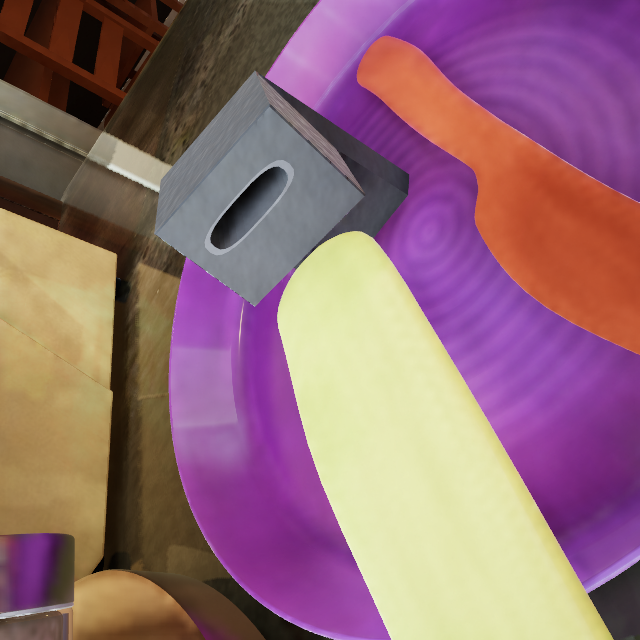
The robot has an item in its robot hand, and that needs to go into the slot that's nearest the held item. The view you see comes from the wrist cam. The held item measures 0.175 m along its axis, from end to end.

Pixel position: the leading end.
(311, 261)

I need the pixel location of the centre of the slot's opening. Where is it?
(248, 209)

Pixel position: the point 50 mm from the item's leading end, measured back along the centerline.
(437, 512)

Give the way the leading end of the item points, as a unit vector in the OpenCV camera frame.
[-0.23, -0.52, 0.83]

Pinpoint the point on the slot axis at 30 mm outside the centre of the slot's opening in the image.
(263, 281)

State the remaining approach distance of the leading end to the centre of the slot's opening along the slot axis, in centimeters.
3.1 cm

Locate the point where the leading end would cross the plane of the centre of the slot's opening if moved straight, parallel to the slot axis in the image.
(285, 189)

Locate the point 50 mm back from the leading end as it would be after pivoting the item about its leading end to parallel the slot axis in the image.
(404, 520)

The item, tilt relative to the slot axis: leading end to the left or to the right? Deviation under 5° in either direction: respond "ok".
ok

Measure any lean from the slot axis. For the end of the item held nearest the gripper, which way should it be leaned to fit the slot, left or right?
left

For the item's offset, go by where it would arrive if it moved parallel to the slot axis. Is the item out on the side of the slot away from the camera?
No

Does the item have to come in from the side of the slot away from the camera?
No
